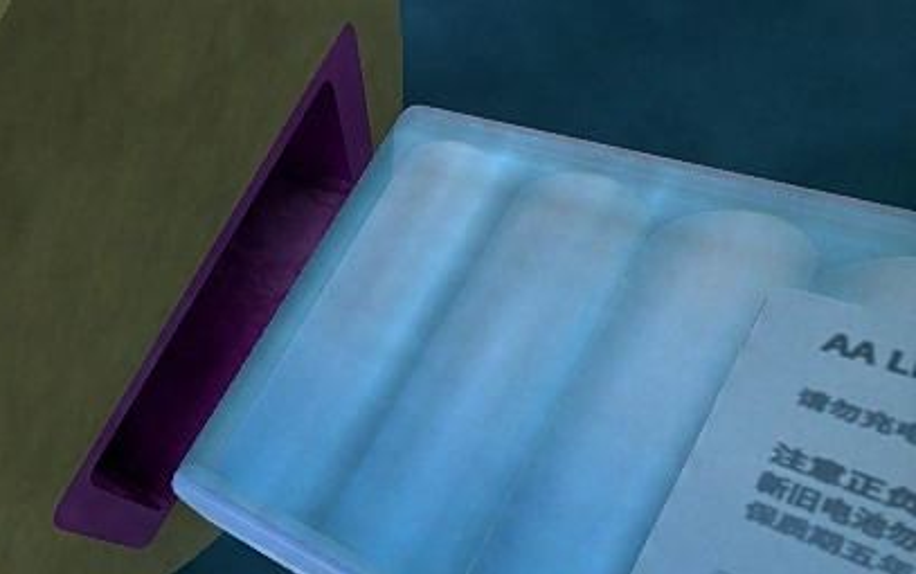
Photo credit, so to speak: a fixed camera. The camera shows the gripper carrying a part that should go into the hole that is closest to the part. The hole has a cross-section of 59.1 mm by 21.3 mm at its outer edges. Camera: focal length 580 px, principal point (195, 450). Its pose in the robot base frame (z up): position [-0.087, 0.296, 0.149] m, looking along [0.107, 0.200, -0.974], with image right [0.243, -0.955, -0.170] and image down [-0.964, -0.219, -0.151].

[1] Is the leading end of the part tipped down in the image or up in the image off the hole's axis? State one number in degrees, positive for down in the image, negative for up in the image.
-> -1

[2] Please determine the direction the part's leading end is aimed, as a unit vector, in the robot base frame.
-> [0.27, 0.94, -0.19]

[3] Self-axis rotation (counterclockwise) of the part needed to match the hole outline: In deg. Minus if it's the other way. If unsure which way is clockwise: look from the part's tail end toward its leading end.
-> 5

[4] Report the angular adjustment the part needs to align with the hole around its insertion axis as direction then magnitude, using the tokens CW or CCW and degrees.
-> CCW 5

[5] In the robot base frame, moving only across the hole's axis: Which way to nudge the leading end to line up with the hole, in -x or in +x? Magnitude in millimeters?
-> -x, 1.6 mm

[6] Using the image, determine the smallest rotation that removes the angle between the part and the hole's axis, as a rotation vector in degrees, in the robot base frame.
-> [-3, 1, -1]

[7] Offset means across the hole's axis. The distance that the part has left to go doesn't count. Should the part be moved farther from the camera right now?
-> Yes

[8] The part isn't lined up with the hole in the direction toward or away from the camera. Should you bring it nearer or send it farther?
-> Farther

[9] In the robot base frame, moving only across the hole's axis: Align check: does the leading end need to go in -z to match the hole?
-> Yes

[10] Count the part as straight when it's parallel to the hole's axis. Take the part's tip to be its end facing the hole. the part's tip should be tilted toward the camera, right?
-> no

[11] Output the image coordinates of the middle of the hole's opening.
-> (237, 314)

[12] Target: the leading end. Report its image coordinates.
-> (296, 315)

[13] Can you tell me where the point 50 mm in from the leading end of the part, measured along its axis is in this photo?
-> (788, 509)

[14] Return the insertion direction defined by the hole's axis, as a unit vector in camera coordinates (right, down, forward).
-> [-0.77, -0.43, 0.46]

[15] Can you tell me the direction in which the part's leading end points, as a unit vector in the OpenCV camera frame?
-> [-0.80, -0.44, 0.41]

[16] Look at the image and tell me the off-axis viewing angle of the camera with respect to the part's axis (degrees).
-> 69 deg

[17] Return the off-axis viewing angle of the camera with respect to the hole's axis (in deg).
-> 60 deg

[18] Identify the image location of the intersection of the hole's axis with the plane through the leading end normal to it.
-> (298, 339)

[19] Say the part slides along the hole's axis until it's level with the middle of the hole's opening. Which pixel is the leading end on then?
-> (232, 291)
